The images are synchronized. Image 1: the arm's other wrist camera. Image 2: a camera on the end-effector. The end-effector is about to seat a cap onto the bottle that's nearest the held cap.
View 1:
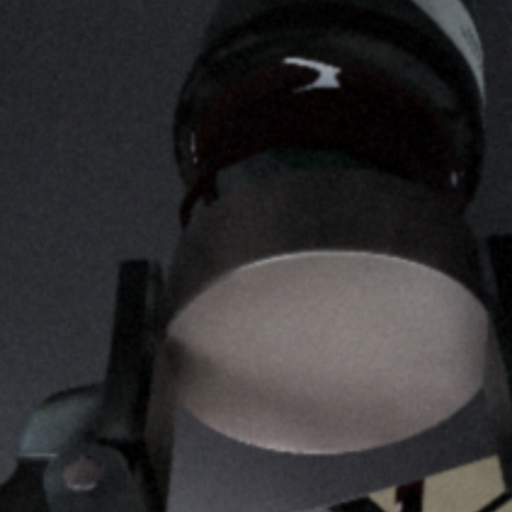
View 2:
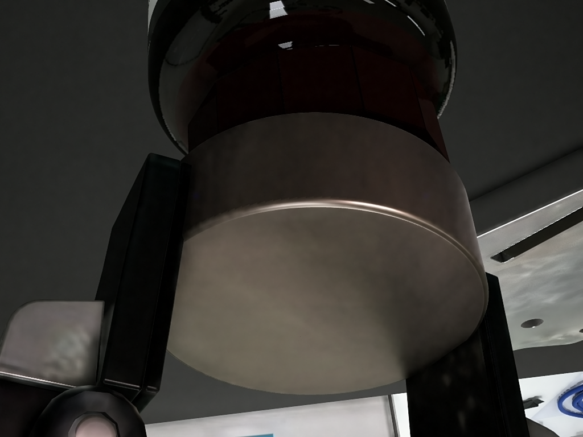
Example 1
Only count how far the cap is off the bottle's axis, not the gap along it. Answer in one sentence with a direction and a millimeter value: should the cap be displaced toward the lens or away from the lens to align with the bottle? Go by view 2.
It should be displaced 2.9 mm away from the lens.
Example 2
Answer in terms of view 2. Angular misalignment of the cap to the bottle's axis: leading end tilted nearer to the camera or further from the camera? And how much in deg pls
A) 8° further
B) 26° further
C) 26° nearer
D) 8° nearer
A
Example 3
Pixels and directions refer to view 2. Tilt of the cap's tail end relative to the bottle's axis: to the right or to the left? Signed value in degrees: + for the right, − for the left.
-5
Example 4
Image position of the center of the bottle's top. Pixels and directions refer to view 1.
(309, 245)
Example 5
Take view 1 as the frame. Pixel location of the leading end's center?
(325, 283)
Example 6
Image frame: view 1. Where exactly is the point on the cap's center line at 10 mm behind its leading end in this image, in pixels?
(327, 327)
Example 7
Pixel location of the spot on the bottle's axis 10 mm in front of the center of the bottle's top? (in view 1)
(302, 283)
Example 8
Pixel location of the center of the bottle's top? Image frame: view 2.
(320, 197)
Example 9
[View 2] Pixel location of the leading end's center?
(311, 230)
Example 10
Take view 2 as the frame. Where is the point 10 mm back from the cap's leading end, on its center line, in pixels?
(312, 276)
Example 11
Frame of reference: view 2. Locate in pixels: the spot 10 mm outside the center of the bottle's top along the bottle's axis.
(327, 242)
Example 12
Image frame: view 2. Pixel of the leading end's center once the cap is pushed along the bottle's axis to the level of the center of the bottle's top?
(305, 190)
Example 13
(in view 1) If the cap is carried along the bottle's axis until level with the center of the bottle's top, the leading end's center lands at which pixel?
(330, 250)
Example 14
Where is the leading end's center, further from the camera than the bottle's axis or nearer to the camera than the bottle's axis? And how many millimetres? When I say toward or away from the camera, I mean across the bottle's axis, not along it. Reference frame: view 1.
0.3 mm further
